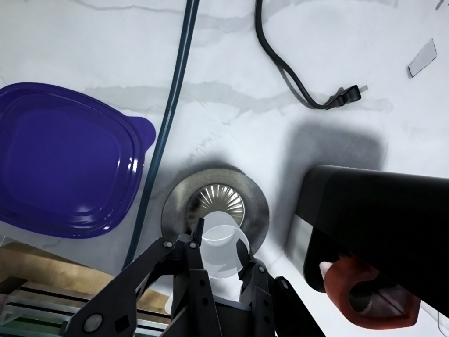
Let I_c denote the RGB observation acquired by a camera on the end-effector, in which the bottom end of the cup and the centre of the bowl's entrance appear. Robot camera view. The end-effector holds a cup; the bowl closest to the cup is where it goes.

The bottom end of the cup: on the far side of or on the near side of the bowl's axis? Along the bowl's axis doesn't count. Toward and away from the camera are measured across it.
Far side

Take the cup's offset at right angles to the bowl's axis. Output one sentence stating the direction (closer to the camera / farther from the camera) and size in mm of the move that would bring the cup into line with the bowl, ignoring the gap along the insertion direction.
Move it 6 mm closer to the camera.

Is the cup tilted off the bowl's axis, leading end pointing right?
No

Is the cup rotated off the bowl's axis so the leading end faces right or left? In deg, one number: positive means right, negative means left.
-2

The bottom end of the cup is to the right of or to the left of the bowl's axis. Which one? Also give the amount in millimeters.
Left, 2 mm

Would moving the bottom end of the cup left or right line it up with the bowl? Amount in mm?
Right, 2 mm

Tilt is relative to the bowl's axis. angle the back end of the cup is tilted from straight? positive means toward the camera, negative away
+4°

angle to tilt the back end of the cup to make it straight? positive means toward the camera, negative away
-4°
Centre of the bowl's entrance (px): [217, 221]
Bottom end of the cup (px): [217, 228]
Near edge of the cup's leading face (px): [214, 211]
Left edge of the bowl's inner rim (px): [162, 232]
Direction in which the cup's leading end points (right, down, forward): [-0.15, -0.03, 0.99]

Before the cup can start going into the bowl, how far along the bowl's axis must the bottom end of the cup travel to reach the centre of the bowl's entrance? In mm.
Unclear from this far: about 0 to 17 mm. A closer look would help.
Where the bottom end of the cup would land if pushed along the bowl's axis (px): [217, 226]
